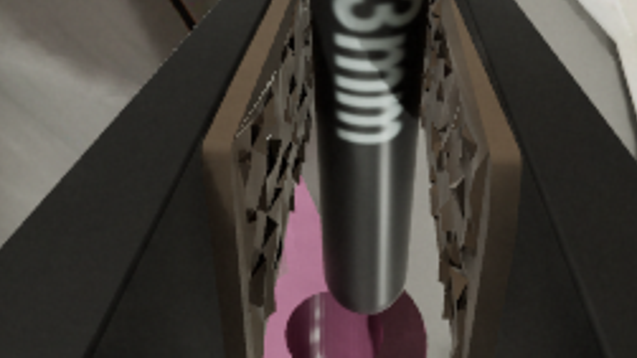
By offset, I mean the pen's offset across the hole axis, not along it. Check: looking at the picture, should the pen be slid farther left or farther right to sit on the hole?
Farther left
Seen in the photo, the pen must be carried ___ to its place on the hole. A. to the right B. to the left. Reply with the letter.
B
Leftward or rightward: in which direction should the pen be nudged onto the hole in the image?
Leftward
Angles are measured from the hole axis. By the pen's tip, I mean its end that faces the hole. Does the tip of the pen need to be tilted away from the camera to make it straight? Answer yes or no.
no
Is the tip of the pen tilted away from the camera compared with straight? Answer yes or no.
yes
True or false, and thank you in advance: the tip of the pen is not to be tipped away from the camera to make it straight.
True
